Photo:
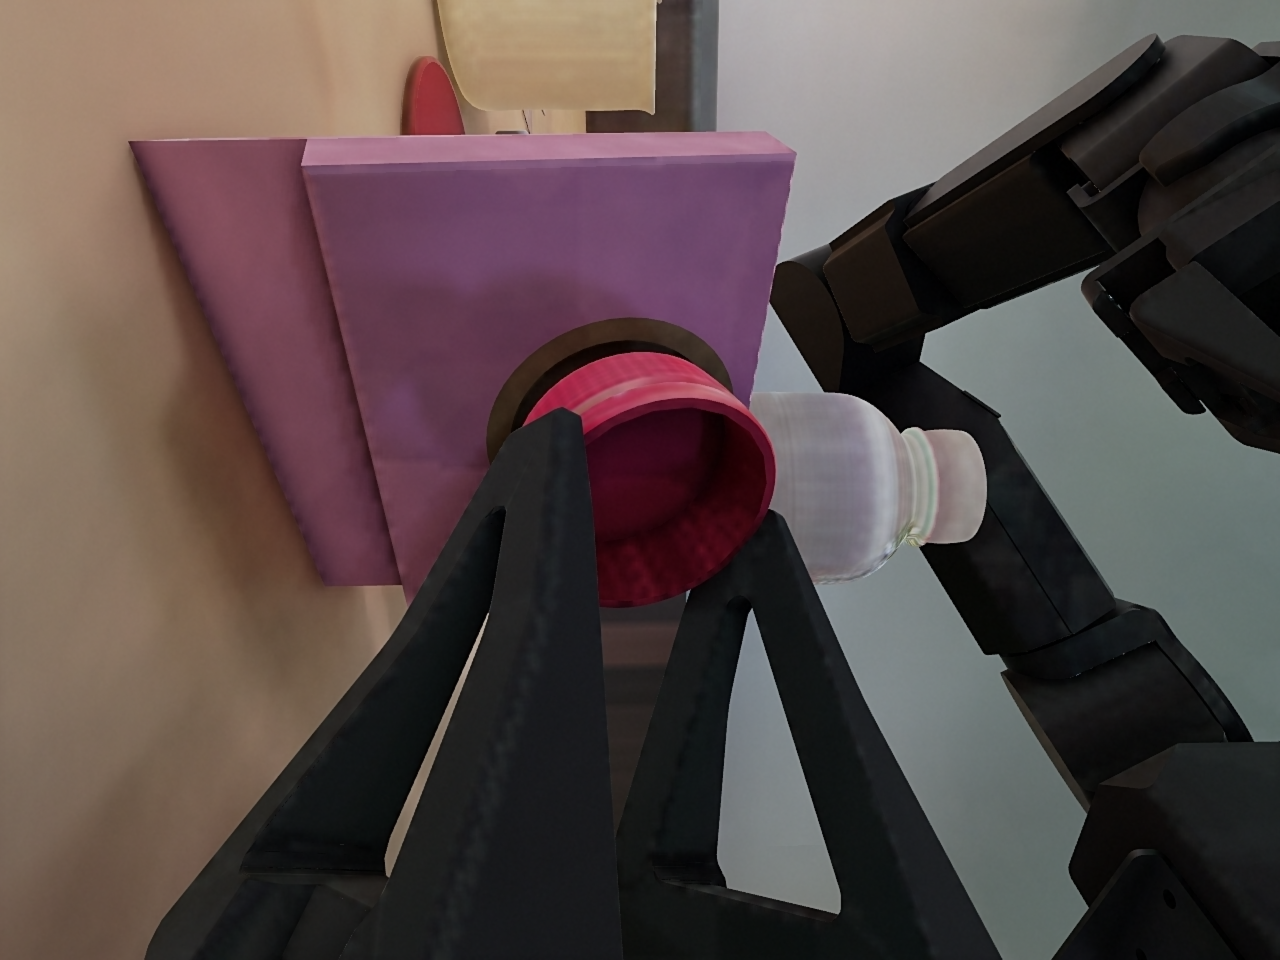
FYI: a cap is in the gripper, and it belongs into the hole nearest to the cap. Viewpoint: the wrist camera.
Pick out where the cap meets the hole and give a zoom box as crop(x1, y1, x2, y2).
crop(440, 130, 900, 590)
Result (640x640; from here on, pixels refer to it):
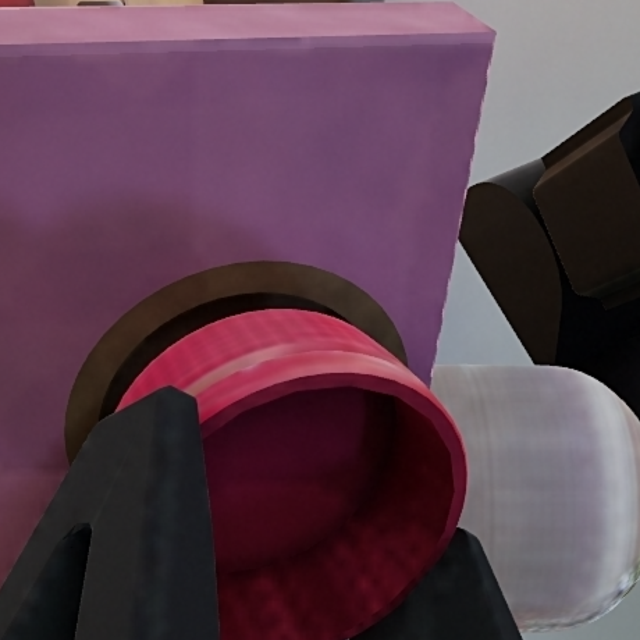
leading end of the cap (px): [253, 446]
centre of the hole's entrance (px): [243, 421]
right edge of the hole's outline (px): [377, 365]
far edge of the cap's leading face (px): [296, 548]
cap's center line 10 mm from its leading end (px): [279, 493]
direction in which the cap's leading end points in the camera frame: [-0.33, -0.58, 0.75]
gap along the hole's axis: 18.0 mm
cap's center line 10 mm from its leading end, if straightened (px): [274, 497]
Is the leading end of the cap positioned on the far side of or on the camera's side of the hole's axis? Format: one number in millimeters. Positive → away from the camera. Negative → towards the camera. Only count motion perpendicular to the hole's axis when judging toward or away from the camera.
-10.4
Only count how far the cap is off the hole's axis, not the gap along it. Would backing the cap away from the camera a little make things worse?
No
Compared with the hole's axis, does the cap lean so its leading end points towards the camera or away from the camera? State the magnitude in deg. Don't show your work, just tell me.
2° away
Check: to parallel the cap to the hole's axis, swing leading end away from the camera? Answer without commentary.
no
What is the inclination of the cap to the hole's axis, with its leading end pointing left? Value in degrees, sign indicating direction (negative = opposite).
4
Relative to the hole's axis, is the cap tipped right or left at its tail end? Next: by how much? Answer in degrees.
4° right
